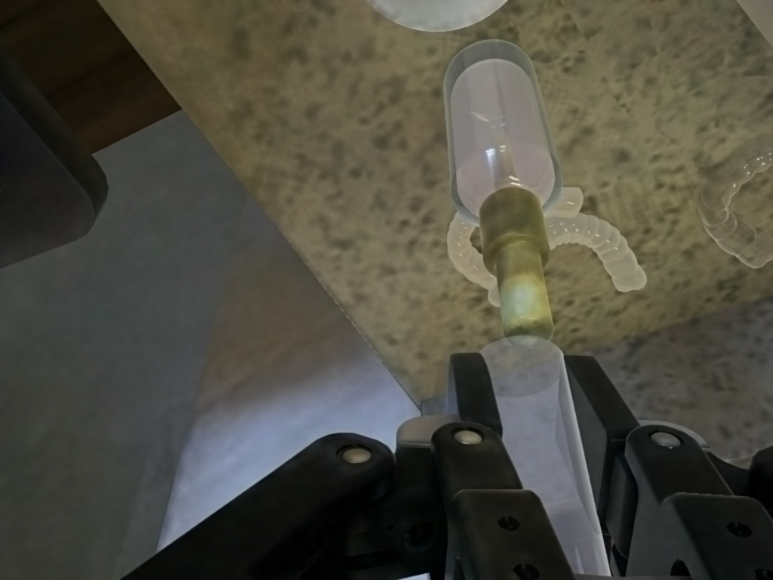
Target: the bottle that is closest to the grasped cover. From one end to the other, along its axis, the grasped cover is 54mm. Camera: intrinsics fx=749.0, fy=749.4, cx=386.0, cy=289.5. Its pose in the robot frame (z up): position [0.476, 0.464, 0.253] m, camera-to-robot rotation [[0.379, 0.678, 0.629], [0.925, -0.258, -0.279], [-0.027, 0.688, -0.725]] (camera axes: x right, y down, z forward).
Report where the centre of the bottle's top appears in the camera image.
(529,334)
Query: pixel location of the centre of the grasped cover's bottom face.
(517,367)
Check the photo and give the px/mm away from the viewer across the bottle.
2.8
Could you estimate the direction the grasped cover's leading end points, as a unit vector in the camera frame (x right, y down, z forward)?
[0.01, -0.67, 0.74]
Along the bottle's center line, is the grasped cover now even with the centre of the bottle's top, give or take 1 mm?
no
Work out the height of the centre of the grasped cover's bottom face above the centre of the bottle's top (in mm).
15
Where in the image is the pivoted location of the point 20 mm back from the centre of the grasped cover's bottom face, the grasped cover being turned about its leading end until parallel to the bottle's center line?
(527,441)
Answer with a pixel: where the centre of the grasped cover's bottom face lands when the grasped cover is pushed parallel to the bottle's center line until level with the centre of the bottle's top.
(511,321)
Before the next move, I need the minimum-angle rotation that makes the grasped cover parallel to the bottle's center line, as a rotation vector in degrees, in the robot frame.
[2, 1, 0]
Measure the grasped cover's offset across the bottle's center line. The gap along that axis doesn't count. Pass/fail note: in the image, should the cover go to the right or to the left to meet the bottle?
To the right
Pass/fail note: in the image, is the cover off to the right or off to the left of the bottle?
Off to the left
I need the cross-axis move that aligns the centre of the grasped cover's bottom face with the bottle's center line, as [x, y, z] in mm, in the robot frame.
[6.1, 2.8, 0.0]
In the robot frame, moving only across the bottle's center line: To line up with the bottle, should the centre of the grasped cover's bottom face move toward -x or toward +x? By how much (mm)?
6 mm +x
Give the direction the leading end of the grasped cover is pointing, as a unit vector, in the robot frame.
[0.01, -0.03, -1.00]
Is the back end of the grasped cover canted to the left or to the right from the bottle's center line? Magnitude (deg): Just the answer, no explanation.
1° right
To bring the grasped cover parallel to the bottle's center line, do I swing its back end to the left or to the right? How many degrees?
1° left
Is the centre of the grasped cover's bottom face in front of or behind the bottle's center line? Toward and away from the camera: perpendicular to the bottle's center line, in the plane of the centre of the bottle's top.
in front
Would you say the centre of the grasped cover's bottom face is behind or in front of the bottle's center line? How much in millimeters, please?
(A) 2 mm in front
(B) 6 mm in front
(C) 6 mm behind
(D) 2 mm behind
B
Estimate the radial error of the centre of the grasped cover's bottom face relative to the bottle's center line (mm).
7
